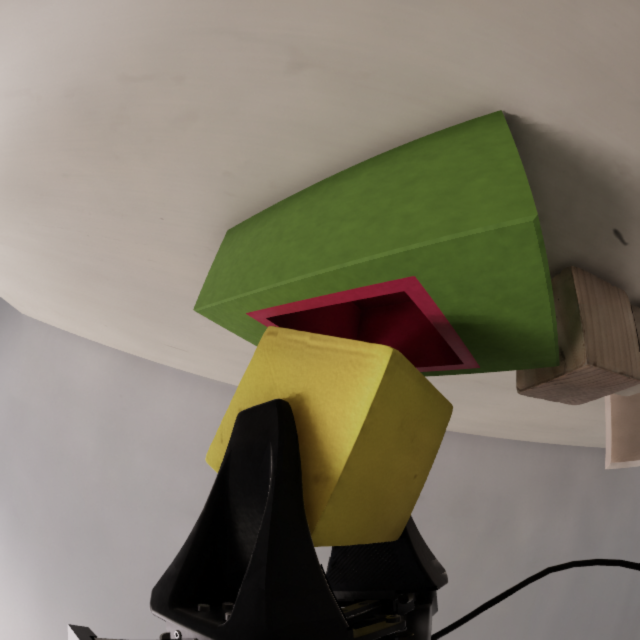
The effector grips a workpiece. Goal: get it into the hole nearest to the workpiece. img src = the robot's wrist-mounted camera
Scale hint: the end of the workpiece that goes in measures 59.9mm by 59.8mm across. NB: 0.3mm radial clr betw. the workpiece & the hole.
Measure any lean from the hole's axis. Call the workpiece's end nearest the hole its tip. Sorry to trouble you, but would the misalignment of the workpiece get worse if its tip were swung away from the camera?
No
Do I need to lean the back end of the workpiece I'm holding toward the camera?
Yes.
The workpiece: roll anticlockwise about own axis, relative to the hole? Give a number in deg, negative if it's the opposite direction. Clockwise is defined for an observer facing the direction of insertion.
-1
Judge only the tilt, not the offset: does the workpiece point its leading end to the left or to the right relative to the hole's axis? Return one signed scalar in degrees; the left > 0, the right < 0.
-12
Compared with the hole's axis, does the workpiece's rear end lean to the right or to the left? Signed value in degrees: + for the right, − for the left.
-12
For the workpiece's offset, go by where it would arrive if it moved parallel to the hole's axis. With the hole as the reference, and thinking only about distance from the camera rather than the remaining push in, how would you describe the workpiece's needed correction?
Closer to the camera
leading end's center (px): [364, 368]
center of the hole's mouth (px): [369, 342]
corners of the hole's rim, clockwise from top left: [265, 318], [403, 290], [464, 364], [350, 371]
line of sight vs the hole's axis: 67°
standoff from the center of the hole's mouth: 10.0 mm
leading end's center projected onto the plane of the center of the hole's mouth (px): [368, 345]
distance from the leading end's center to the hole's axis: 2.8 mm
